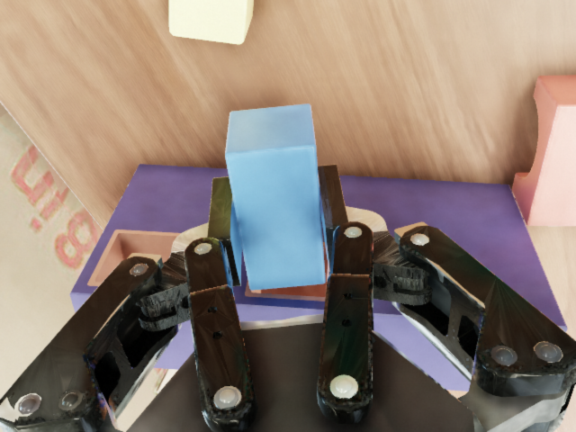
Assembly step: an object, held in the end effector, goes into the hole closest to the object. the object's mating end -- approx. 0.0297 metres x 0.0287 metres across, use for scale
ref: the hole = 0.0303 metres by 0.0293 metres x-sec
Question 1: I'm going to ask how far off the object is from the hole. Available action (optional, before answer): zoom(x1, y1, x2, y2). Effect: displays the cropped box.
zoom(160, 120, 410, 370)
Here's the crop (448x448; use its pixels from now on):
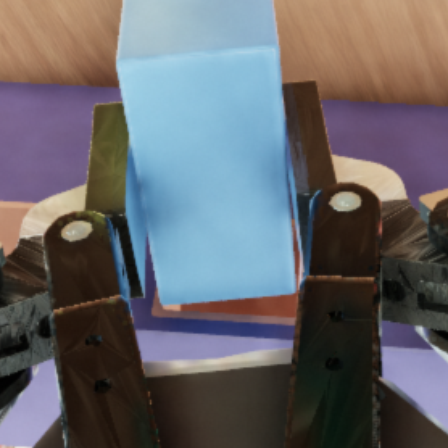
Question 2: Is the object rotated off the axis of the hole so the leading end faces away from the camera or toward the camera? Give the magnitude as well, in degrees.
0°
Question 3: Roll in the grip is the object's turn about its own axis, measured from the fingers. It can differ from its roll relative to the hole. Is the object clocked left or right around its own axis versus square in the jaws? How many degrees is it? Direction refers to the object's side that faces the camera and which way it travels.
Left, 1°
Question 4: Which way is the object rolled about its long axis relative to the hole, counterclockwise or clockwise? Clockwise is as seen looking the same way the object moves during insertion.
Counterclockwise
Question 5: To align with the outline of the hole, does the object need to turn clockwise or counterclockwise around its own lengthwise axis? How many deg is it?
Clockwise, 6°
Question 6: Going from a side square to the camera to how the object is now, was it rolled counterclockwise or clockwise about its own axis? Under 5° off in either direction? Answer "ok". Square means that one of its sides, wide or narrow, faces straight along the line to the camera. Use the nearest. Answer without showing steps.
ok
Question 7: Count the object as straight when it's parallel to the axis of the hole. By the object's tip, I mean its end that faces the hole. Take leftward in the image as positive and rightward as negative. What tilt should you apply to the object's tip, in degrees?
6°
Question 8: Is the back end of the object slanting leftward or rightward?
It slants leftward.
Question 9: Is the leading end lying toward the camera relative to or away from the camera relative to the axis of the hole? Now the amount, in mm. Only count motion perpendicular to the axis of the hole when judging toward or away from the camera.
Toward, 0.3 mm
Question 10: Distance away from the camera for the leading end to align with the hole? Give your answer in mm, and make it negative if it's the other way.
0.3
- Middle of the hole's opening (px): [236, 265]
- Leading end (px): [226, 254]
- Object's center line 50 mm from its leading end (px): [201, 60]
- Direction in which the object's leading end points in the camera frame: [0.09, 0.79, 0.61]
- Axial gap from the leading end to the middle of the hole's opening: 3.5 mm
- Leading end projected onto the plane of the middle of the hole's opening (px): [226, 266]
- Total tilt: 6°
